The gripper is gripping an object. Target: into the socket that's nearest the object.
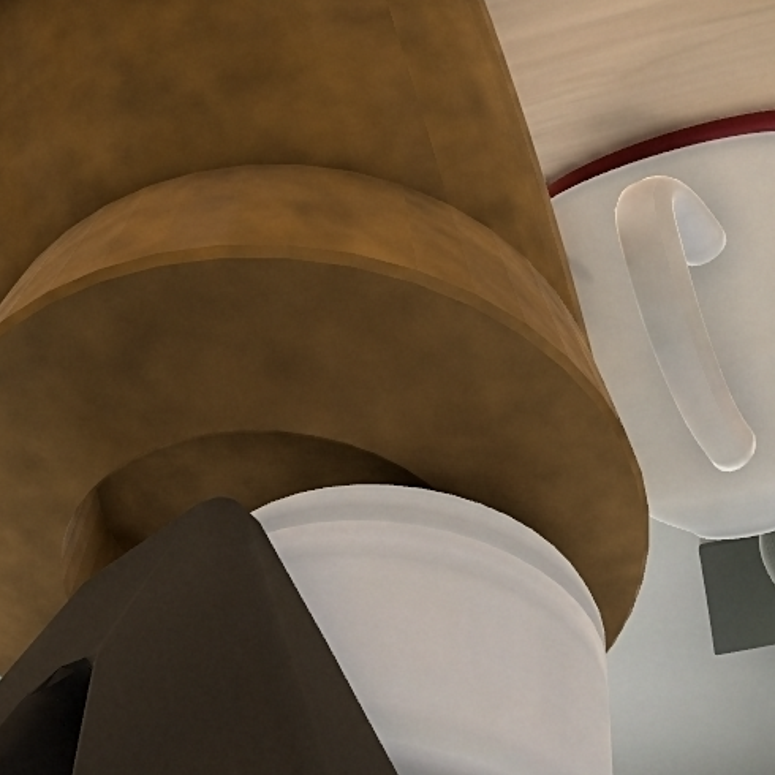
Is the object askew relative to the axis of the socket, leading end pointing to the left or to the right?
Right

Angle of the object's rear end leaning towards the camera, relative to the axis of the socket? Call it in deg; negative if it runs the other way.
0

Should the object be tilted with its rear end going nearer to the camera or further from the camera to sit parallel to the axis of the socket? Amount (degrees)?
0°
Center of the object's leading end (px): [393, 625]
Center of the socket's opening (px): [270, 603]
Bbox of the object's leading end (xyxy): [200, 470, 594, 735]
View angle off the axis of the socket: 48°
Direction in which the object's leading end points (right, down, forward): [0.21, -0.55, 0.81]
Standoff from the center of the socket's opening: 2.3 mm
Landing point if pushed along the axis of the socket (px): [392, 603]
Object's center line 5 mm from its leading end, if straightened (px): [395, 676]
